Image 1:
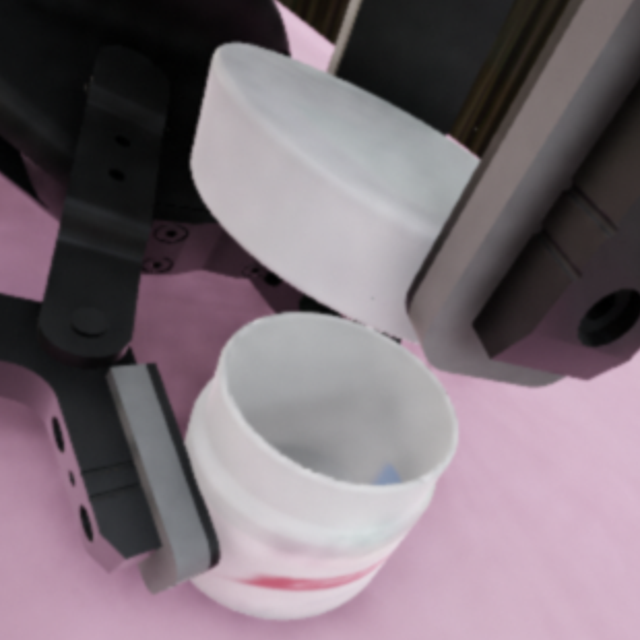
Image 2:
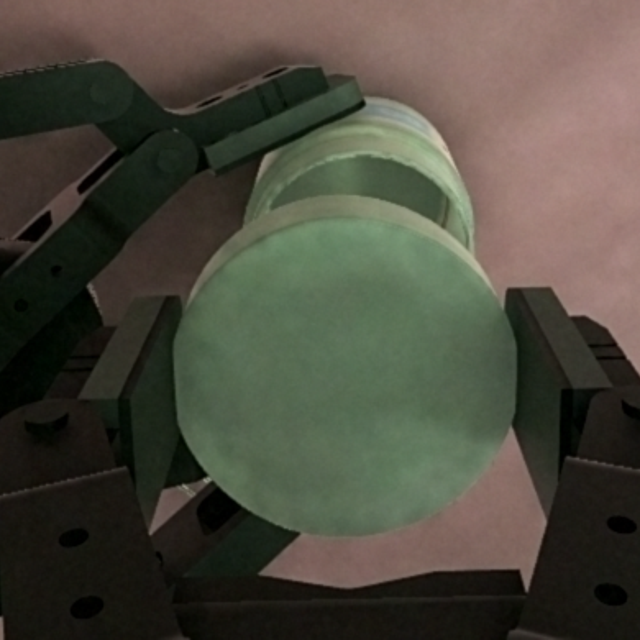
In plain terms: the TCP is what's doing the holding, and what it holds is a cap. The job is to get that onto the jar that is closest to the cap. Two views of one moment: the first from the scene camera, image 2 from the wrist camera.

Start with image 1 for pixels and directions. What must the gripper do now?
Shift the cap 5 mm to the right. Then guide it straight on.
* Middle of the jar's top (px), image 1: [355, 388]
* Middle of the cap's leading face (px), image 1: [392, 241]
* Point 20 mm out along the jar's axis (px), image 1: [397, 307]
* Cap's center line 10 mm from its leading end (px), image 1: [420, 182]
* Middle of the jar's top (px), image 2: [359, 259]
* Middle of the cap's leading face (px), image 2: [342, 347]
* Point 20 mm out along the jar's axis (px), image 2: [361, 301]
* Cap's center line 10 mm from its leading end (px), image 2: [342, 375]
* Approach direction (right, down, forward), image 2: [-0.01, -0.22, 0.98]
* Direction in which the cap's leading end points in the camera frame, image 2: [0.00, -0.21, 0.98]
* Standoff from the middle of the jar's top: 29 mm
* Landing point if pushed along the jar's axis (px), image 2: [342, 279]
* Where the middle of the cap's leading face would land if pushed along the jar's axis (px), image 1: [331, 373]
